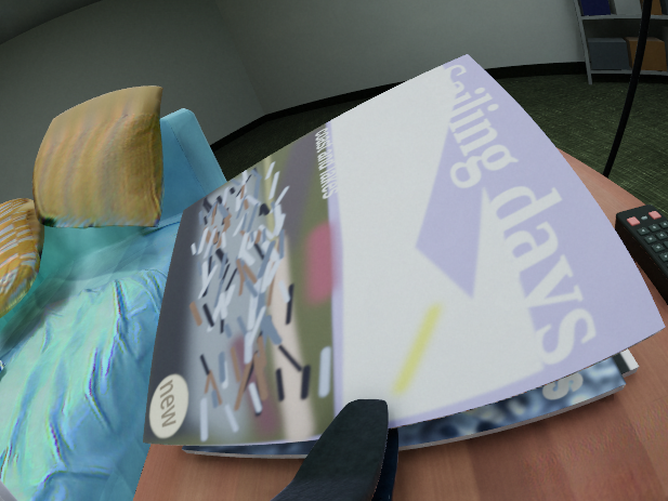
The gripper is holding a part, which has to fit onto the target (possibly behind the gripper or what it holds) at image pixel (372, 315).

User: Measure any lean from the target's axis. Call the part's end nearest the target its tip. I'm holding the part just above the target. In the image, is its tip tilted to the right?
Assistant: Yes
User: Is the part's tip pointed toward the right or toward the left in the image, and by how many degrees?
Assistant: Toward the right, 15°
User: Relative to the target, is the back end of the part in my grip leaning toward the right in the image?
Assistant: No
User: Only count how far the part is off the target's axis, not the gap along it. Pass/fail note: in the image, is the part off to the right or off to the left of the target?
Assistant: Off to the left
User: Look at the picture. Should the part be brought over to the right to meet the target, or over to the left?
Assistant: right
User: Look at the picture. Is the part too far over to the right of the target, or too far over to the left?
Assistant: left
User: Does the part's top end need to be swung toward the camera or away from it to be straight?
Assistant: The top end needs to be swung away from the camera.
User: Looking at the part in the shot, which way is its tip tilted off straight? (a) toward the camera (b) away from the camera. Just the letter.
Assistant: b
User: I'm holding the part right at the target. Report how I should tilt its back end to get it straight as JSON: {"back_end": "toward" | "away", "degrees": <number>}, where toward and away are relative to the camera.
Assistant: {"back_end": "away", "degrees": 18}
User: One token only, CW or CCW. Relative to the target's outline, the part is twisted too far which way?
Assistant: CW
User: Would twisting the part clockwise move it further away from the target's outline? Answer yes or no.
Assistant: Yes
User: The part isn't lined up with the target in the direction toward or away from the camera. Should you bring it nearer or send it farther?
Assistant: Farther
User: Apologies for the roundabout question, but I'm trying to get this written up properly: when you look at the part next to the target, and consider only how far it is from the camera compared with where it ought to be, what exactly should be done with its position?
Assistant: Move it farther from the camera
